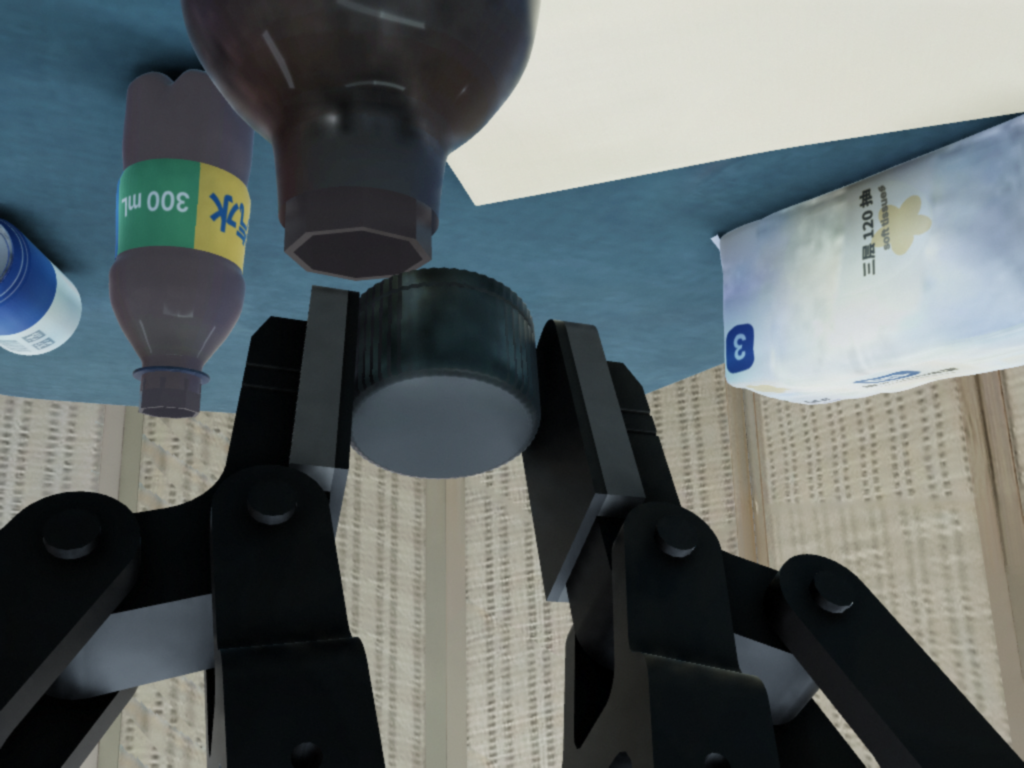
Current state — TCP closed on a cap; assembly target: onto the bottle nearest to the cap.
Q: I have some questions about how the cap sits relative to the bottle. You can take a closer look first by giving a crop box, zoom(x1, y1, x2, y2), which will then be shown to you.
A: zoom(150, 0, 660, 510)
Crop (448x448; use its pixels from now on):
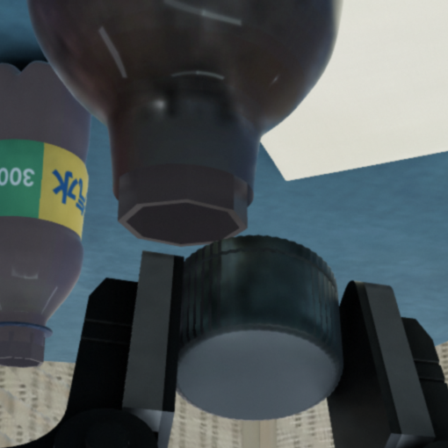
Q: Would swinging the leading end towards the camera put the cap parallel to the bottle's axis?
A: Yes
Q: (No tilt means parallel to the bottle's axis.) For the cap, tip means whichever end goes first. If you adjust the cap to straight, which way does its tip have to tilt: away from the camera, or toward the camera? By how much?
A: Toward the camera, 24 degrees
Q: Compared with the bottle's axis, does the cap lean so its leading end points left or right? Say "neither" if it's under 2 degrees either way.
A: neither
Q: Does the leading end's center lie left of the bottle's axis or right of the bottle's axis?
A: Right
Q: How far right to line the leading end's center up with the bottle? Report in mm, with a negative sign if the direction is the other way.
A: -14
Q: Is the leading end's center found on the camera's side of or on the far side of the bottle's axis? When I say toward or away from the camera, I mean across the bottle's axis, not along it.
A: Camera's side
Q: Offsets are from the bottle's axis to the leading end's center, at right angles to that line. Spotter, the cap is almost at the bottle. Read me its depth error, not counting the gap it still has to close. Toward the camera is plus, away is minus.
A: +8 mm
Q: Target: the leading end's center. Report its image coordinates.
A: (254, 292)
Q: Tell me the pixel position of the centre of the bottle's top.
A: (182, 225)
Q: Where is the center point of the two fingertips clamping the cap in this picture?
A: (259, 333)
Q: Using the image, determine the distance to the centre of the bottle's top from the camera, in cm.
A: 16.0 cm
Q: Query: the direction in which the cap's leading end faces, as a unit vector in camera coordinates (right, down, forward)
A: [-0.06, -0.79, 0.61]
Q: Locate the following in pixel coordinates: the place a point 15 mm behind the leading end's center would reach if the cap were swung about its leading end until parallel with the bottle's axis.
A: (254, 373)
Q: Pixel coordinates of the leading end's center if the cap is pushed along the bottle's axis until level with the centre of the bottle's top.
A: (255, 212)
